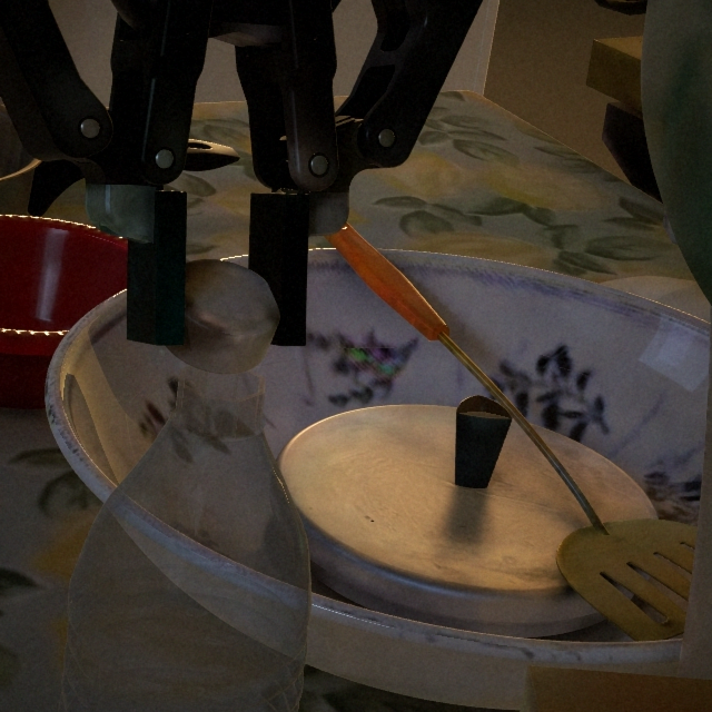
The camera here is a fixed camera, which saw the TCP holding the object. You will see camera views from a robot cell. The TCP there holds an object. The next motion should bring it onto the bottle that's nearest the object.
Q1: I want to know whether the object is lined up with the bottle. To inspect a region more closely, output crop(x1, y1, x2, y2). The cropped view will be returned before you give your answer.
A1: crop(40, 210, 290, 460)
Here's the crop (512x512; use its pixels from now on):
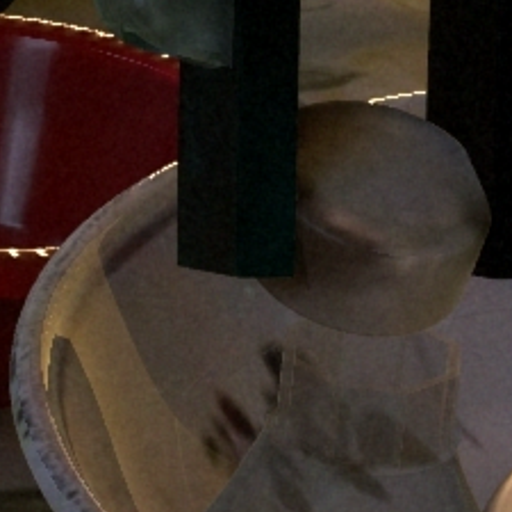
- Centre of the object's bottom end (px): x=349, y=259
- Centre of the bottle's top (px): x=372, y=350
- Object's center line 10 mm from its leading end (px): x=371, y=198
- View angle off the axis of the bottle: 64°
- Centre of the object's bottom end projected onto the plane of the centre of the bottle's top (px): x=337, y=363
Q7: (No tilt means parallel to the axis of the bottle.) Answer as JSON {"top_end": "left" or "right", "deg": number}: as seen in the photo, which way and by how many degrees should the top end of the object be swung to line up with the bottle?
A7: {"top_end": "left", "deg": 10}
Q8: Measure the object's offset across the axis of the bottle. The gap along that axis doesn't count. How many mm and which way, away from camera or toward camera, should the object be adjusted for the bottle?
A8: 4.7 mm away from the camera.
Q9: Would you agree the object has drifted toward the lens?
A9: Yes
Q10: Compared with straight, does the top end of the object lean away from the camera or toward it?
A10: toward
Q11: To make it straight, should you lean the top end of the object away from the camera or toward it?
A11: away
